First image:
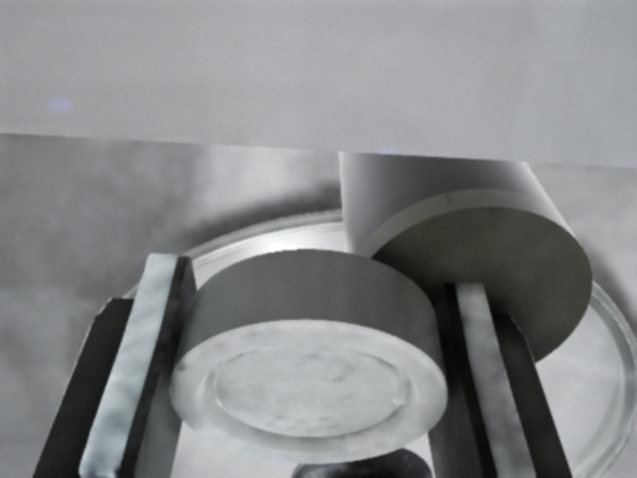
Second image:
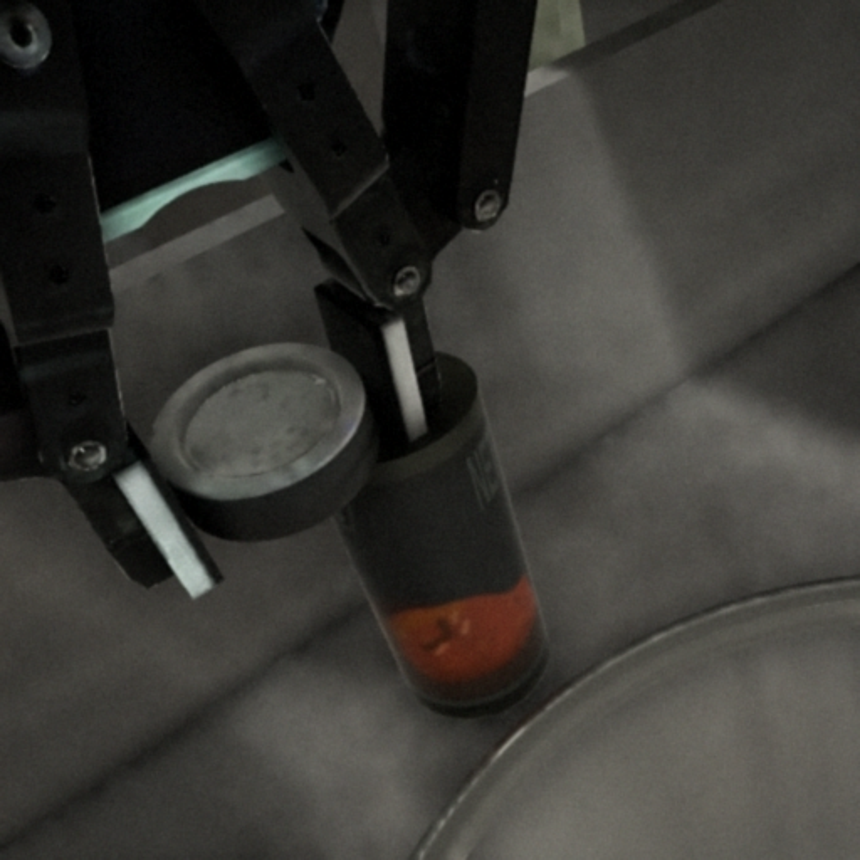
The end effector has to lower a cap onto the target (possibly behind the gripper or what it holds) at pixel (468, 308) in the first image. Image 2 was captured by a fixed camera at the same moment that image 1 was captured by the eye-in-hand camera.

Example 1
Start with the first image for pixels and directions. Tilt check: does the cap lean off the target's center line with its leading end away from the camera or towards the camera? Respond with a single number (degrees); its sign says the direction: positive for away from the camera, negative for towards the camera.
-9
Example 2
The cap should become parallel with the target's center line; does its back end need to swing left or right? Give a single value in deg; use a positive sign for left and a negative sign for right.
-3
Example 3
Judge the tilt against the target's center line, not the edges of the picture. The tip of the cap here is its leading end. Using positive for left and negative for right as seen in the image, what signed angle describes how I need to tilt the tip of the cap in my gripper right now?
3°
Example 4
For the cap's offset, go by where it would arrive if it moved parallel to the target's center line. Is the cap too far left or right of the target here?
left
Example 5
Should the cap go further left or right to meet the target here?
right
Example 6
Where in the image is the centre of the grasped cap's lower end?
(311, 334)
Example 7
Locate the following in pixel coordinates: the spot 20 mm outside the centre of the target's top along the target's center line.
(502, 407)
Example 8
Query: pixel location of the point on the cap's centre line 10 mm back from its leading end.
(310, 389)
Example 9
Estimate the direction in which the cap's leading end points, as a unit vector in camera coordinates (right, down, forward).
[0.01, -0.70, 0.71]
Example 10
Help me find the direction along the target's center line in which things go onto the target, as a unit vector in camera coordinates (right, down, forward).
[-0.01, -0.58, 0.81]
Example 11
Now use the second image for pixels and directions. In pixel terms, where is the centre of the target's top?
(384, 403)
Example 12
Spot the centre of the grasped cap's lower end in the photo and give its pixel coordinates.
(277, 459)
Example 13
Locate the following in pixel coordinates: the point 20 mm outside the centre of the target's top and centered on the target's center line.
(356, 323)
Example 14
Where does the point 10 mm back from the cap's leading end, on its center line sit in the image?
(261, 422)
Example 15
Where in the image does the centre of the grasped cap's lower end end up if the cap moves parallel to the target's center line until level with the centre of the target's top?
(284, 474)
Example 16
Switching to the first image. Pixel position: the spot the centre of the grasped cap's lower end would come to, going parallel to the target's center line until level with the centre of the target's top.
(311, 317)
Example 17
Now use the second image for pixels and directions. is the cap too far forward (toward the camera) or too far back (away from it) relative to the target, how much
too far forward, 10.8 mm
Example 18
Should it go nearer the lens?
No
